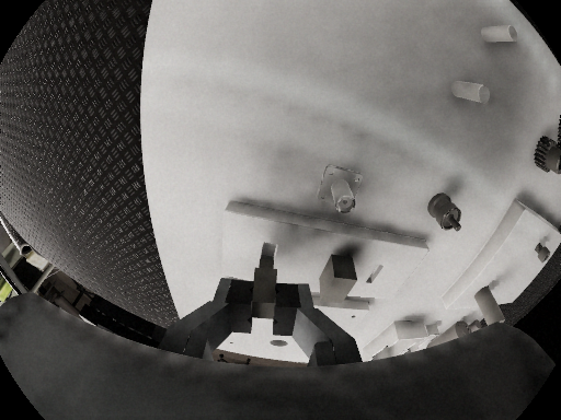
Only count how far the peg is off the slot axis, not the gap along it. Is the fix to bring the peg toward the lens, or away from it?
Toward the lens, 1.7 mm.
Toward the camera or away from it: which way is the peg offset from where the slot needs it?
Away
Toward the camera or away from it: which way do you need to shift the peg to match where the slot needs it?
Toward
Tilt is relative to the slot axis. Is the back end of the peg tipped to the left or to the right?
right
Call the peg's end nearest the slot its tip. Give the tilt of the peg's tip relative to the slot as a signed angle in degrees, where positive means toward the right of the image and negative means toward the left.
-3°
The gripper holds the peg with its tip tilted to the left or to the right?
The tip is tilted to the left.
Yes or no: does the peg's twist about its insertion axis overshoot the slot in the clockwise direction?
No
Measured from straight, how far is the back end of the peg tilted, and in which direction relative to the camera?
14°, toward the camera
